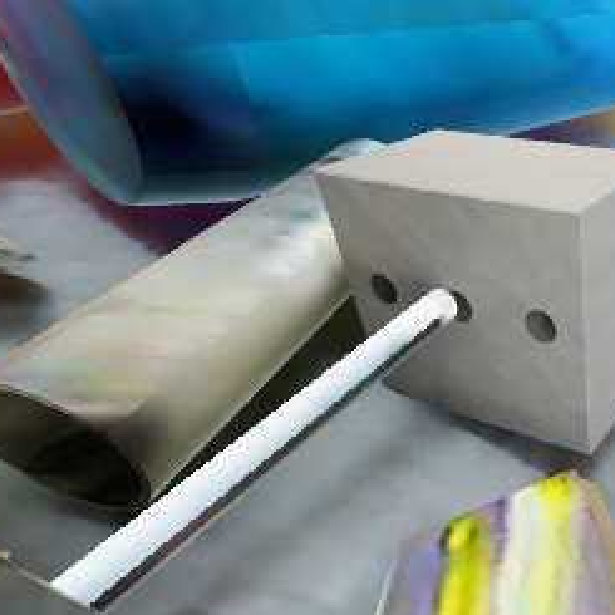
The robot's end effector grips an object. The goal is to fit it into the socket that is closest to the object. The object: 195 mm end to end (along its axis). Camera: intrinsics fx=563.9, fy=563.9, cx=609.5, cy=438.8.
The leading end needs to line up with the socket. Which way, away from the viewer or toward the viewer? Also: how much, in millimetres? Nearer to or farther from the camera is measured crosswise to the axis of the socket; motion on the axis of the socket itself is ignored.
1.4 mm toward
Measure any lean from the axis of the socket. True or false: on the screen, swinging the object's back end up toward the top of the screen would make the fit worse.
False
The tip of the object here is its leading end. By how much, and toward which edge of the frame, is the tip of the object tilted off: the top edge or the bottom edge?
3.9° toward the top edge
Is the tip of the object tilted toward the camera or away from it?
toward
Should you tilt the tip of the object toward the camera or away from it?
away
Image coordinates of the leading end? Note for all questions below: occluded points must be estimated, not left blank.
[445, 302]
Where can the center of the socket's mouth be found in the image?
[457, 307]
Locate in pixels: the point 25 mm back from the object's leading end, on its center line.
[375, 359]
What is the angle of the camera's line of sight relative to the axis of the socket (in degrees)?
48.2
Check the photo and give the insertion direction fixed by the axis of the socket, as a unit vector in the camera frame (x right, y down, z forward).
[0.43, -0.59, 0.69]
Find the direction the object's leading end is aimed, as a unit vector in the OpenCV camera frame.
[0.43, -0.65, 0.63]
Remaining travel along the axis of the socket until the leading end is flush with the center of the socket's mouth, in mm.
1.0 mm
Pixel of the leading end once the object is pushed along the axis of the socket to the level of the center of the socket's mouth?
[448, 300]
